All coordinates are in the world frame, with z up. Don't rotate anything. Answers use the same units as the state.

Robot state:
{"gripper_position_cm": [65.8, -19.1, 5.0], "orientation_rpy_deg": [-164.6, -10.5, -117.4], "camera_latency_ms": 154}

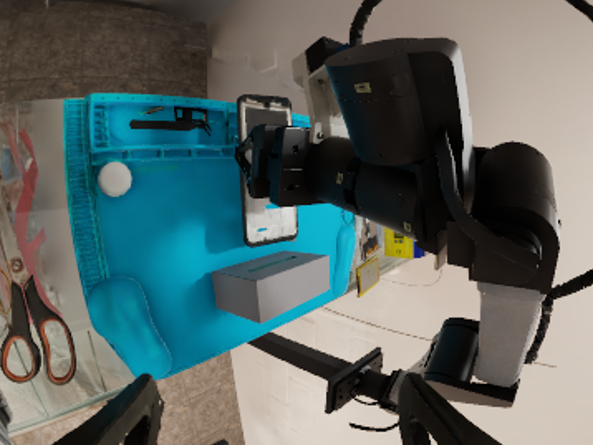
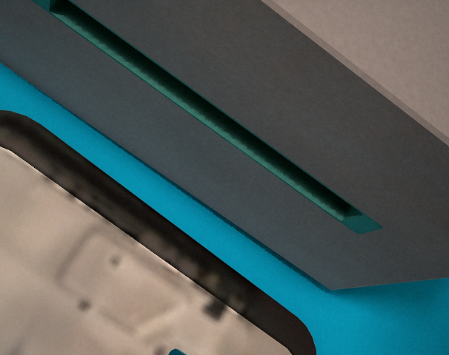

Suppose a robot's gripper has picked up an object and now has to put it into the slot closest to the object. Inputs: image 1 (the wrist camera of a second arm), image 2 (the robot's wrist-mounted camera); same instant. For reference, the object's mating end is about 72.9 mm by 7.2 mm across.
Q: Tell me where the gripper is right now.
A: [65.8, -19.1, 5.0]
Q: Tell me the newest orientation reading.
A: [-164.6, -10.5, -117.4]
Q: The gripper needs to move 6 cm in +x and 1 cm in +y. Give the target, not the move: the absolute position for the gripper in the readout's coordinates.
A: [71.8, -18.1, 5.0]
